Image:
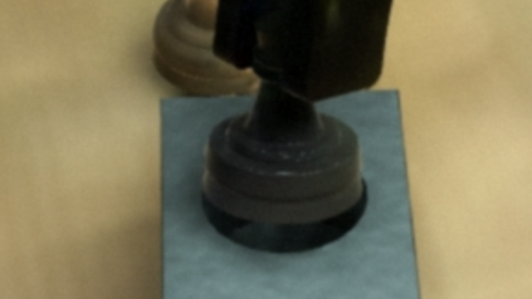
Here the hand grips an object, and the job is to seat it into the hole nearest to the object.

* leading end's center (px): (282, 186)
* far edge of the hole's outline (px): (283, 140)
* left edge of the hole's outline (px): (200, 197)
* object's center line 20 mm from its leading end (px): (284, 93)
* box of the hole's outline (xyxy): [201, 140, 367, 253]
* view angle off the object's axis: 62 degrees
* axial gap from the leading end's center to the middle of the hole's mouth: 4.0 mm
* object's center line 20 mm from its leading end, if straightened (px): (280, 108)
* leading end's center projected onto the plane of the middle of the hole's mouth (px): (282, 201)

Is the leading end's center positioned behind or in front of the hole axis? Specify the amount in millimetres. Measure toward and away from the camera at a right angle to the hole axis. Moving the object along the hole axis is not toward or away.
1.6 mm in front

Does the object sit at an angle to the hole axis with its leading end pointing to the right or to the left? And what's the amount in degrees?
2 degrees left

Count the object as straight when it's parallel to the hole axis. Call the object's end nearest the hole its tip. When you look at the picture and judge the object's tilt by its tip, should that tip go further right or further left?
The tip should go further right.

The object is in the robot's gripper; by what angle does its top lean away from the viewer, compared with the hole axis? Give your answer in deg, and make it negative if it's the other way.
14

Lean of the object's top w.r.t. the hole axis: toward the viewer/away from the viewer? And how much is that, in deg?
14 degrees away
